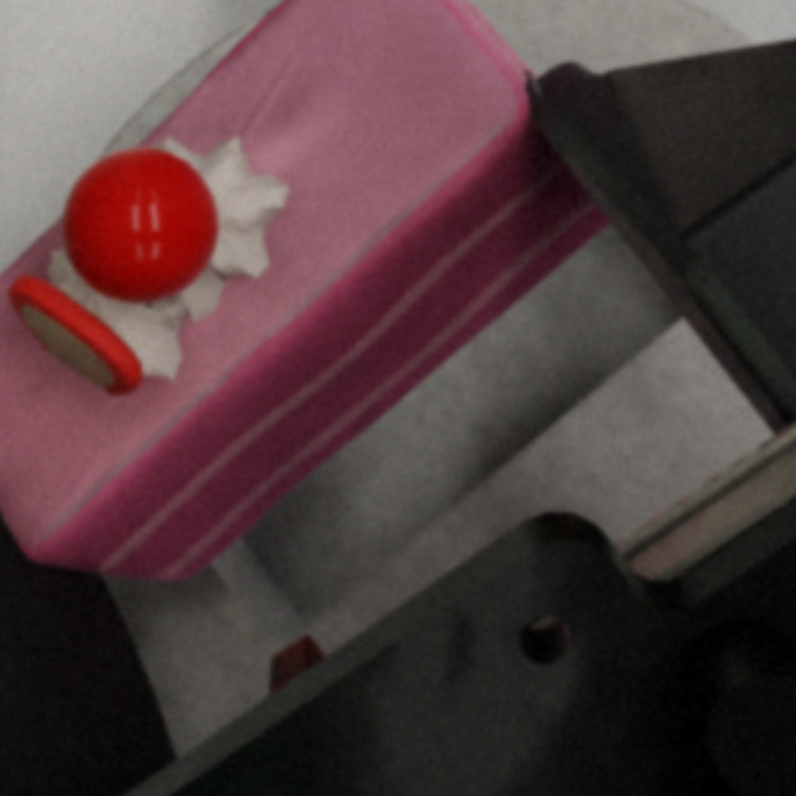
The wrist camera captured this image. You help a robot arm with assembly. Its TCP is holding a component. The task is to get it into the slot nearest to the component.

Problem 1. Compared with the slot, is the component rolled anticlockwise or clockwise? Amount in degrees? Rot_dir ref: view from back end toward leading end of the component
Clockwise, 2.1°

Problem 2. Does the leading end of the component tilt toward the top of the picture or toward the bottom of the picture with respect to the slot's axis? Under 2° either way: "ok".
Up

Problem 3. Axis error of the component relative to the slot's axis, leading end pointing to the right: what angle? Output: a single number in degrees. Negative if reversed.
+4.0

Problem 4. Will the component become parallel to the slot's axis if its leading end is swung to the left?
Yes

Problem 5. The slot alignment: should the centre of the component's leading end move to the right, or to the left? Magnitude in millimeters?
Right, 2.6 mm

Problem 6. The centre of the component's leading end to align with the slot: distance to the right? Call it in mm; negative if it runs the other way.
+2.6

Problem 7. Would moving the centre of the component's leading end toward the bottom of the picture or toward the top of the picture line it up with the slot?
Down

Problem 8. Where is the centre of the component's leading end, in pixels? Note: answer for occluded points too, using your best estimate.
(331, 305)

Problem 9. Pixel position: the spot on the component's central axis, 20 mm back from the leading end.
(253, 279)

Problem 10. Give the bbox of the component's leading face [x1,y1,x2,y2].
[62, 18, 641, 604]

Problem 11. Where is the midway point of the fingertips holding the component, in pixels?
(349, 370)

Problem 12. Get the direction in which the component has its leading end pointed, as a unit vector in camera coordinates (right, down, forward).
[0.38, 0.25, 0.89]

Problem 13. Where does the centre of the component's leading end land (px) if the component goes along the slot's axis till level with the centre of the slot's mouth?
(402, 366)
